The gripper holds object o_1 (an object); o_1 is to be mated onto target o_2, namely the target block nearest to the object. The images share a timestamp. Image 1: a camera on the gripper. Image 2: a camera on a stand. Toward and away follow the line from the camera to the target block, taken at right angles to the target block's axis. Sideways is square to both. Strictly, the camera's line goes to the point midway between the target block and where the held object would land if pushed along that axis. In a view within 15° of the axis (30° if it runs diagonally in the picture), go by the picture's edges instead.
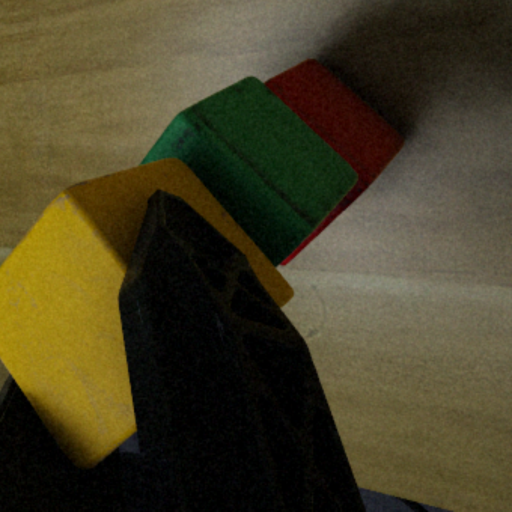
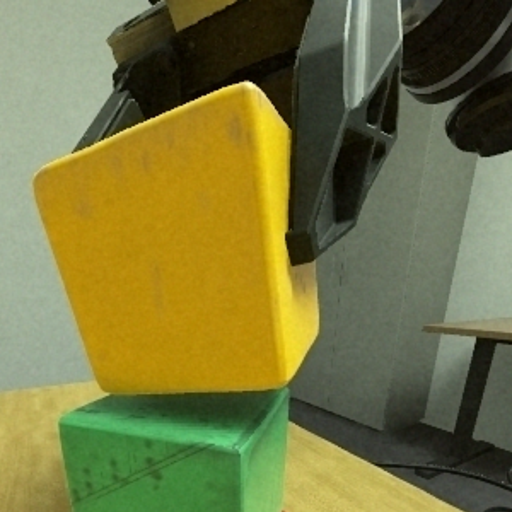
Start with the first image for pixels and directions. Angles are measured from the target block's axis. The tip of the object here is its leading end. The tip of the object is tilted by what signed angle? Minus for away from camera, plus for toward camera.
-7°
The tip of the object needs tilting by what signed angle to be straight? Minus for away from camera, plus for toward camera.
+7°
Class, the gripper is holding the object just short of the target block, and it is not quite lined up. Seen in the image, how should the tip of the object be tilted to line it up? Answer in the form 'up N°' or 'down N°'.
up 7°
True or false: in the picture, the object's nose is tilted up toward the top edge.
False
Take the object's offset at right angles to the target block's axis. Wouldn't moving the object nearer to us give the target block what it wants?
Yes
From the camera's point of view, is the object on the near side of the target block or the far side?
The far side.
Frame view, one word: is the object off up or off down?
down
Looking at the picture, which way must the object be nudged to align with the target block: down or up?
Up
